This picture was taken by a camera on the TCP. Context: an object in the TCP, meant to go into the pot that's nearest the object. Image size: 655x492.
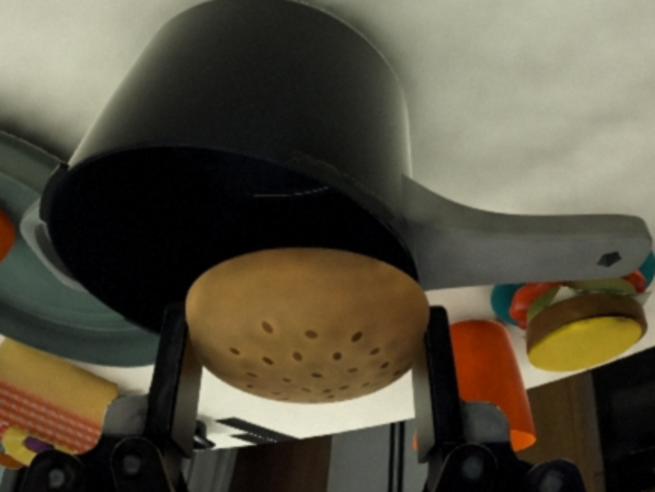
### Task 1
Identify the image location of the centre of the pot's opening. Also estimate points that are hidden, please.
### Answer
[224, 282]

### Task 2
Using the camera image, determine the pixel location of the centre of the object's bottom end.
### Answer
[307, 315]

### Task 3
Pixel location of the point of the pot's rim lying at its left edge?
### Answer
[56, 243]

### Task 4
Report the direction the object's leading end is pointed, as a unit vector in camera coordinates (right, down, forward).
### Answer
[0.03, -0.76, 0.65]

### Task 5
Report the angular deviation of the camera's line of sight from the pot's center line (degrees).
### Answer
60.9°

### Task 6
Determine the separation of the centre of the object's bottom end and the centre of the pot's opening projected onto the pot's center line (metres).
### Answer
0.0096 m

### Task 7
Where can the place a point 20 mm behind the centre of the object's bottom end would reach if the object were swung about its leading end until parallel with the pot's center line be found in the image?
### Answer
[298, 383]

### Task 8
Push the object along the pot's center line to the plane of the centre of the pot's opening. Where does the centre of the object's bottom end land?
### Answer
[310, 286]

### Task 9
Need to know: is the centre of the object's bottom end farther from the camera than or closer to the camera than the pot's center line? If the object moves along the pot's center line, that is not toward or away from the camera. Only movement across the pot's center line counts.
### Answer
closer

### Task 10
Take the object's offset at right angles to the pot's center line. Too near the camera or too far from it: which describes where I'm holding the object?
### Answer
Too near the camera.

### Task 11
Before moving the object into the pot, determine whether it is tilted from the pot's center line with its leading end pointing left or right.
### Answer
left

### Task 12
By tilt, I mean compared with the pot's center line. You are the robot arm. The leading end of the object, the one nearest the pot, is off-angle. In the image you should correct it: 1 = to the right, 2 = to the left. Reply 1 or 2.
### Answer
1

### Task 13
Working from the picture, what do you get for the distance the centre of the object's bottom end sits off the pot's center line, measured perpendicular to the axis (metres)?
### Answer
0.0262 m
